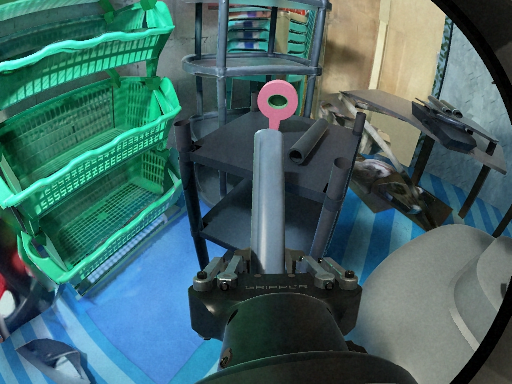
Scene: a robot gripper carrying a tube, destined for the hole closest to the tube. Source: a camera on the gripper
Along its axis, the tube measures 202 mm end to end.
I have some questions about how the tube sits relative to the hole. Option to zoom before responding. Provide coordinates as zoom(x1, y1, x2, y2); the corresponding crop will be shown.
zoom(190, 20, 400, 230)
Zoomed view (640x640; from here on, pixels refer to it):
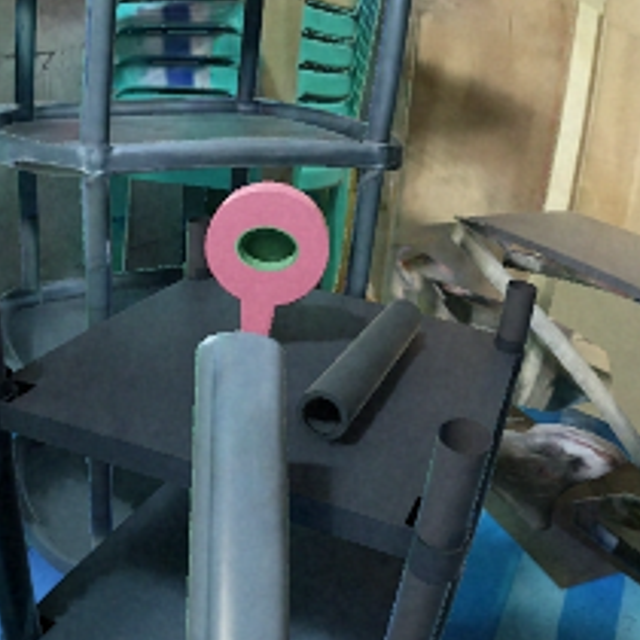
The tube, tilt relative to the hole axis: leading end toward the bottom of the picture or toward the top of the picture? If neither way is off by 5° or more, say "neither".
Up
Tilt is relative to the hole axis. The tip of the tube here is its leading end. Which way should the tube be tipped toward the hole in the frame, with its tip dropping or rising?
dropping
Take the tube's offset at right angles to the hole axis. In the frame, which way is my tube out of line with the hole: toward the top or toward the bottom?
top
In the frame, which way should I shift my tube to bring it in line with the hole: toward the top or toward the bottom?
bottom
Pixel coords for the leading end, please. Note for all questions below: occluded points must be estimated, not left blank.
(240, 350)
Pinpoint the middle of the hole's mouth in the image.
(267, 249)
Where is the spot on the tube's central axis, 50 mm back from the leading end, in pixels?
(239, 464)
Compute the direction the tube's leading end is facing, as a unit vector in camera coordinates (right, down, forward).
[0.03, -0.91, 0.41]
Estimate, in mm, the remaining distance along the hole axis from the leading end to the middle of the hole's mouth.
Hard to tell when looking along the axis: about 150 to 195 mm. A look from the side would help.
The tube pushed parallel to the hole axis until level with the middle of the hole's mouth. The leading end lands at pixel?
(267, 244)
